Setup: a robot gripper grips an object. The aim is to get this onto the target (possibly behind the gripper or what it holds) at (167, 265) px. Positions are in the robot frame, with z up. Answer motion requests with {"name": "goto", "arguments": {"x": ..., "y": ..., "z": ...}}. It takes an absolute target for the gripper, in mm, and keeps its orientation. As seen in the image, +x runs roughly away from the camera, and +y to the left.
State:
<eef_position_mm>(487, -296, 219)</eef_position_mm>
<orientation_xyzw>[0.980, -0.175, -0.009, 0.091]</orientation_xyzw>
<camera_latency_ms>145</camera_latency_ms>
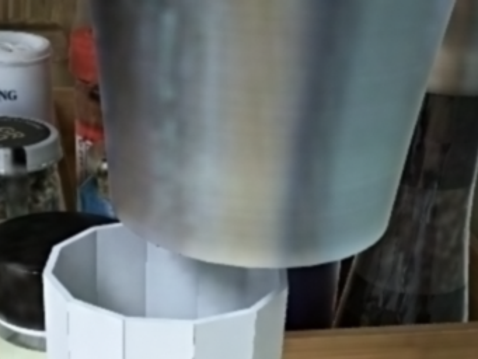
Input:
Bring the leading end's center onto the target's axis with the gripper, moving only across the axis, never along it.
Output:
{"name": "goto", "arguments": {"x": 481, "y": -282, "z": 219}}
